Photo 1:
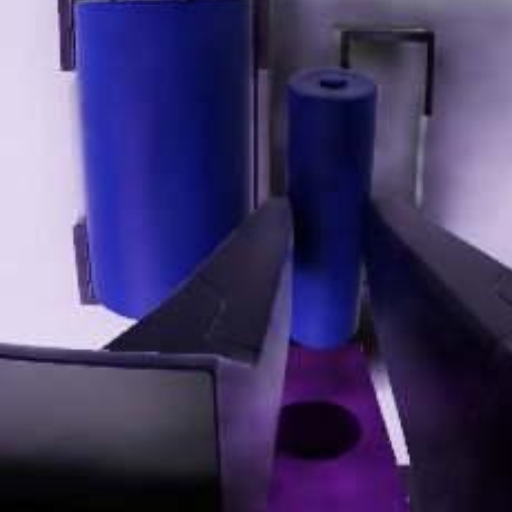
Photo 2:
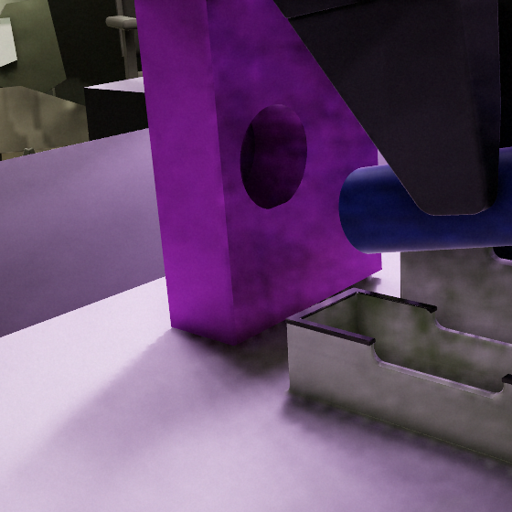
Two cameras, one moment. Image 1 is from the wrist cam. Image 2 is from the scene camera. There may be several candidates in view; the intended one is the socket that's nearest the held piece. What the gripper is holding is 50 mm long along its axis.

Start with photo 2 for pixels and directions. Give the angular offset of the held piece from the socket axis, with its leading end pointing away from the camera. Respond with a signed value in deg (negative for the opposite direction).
4

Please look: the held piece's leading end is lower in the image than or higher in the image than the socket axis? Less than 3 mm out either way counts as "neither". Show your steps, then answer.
Leading end at (362, 211), socket at (274, 157)
Gap along the axis ≈ 20.1 mm
Pushed straight in, it lands at (273, 197)
Its miss has a component of 39.9 px down in the image
Scale that way ≈ 5.42 px/mm
Offset = 39.9 / 5.42 = 7.4 mm
Answer: Lower

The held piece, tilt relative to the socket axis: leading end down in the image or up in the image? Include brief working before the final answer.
Leading end at (362, 211)
20 mm back along its center line: (465, 201)
If it were straight, that would be at (468, 227)
The difference has a component of 25.6 px up in the image
At about 6.39 px/mm, that's 25.6 / 6.39 = 4.0 mm
Its back end leans asin(4.0 / 20) = 12° that way, so its leading end points down in the image
Answer: Down

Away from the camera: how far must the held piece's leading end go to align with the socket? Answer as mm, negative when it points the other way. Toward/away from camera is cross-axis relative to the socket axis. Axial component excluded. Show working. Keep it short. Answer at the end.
Photo 2: leading end at (362, 211), socket at (274, 157)
Photo 1: leading end at (319, 324), socket at (314, 428)
Let g be the gap along the axis, d the offset away from photo 2's camera, and s the offset downward in photo 2
s ≈ 7.4 mm
In photo 2 it looks 16.1 mm out along the axis: 0.77 g + 0.64 d - 0.02 s = 16.1
In photo 1 it looks 0.2 mm across the axis (right is positive): -0.98 d + 0.2 s = 0.2
Solving: g = 20.0 mm, d = 1.3 mm
Answer: -1.3
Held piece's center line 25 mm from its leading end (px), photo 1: (327, 216)
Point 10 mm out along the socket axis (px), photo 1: (316, 388)
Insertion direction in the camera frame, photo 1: [0.02, 0.98, 0.20]
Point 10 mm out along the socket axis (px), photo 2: (318, 162)
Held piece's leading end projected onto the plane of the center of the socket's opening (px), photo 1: (316, 406)

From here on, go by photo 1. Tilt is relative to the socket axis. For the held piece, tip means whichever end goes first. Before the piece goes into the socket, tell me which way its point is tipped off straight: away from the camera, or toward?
Away
